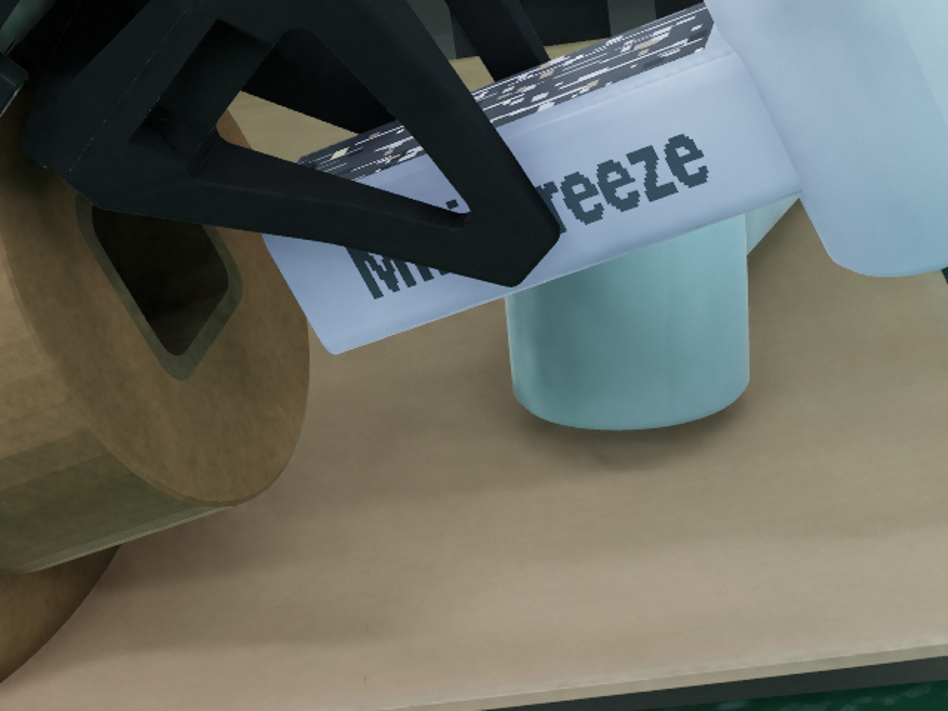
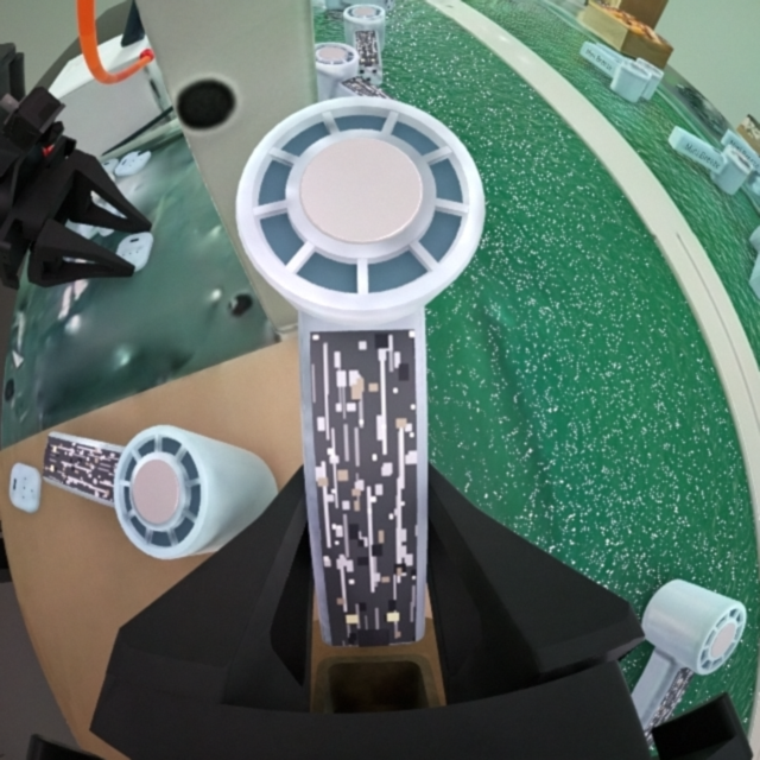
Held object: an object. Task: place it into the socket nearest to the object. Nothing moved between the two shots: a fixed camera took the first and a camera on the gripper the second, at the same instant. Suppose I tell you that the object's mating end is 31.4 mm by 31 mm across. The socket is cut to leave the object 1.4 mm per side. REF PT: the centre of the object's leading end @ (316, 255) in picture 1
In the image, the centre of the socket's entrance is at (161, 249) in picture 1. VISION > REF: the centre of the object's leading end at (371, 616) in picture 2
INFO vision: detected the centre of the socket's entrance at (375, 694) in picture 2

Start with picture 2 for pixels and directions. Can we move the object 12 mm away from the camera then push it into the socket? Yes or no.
No. That move goes the wrong way. Move the object 12 mm toward the camera. Then slide it straight in.
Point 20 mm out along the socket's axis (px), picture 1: (247, 215)
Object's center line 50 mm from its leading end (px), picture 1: (552, 169)
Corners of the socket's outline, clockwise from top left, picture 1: (148, 135), (234, 280), (175, 367), (82, 215)
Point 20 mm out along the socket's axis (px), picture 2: (374, 658)
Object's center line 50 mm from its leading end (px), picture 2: (365, 476)
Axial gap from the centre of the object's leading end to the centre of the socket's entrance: 28 mm
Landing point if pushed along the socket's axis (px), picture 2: (373, 671)
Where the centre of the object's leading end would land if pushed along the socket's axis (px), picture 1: (193, 301)

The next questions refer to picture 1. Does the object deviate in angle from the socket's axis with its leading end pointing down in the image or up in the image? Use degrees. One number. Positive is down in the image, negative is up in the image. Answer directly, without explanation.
0
